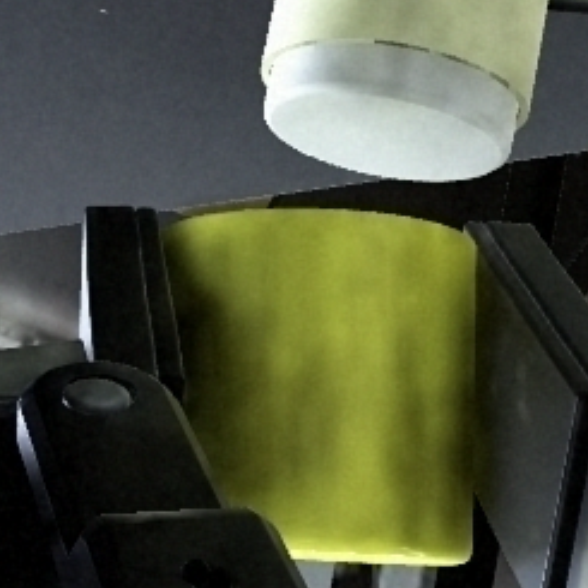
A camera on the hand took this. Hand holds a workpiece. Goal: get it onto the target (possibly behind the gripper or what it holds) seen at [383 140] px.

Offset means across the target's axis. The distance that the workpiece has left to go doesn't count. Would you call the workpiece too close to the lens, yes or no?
Yes

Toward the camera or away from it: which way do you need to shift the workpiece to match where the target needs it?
Away

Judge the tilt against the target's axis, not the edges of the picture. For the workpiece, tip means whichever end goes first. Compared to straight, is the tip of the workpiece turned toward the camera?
Yes

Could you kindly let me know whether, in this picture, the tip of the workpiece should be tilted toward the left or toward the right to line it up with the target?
The tip should be tilted toward the right.

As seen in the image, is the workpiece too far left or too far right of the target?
Too far left

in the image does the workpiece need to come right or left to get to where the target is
right
